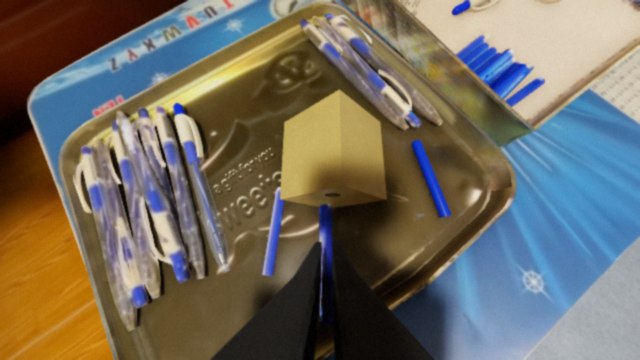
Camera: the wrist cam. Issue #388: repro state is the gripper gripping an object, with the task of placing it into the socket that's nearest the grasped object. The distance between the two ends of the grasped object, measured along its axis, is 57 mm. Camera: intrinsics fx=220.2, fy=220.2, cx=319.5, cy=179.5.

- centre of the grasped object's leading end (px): (325, 204)
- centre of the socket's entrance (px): (332, 195)
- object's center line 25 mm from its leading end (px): (325, 253)
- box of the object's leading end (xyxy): [319, 203, 331, 204]
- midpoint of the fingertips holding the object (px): (326, 250)
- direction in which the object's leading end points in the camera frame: [0.00, -0.99, 0.14]
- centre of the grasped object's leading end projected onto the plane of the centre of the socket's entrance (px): (325, 196)
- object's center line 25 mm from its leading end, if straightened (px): (325, 254)
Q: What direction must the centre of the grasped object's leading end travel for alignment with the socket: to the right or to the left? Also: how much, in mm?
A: 3.8 mm right
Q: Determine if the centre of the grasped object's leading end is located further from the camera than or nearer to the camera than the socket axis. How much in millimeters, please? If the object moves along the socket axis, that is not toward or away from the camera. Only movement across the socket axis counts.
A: Unclear from this view: probably between 2.0 mm further and 12.0 mm further. I'd look again from closer, or from another side.
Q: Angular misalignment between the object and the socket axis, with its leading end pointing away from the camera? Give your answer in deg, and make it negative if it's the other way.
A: -9
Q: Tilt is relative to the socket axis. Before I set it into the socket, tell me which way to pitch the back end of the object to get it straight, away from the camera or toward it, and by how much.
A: Toward the camera by 9°
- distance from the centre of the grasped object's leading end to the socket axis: 5.3 mm
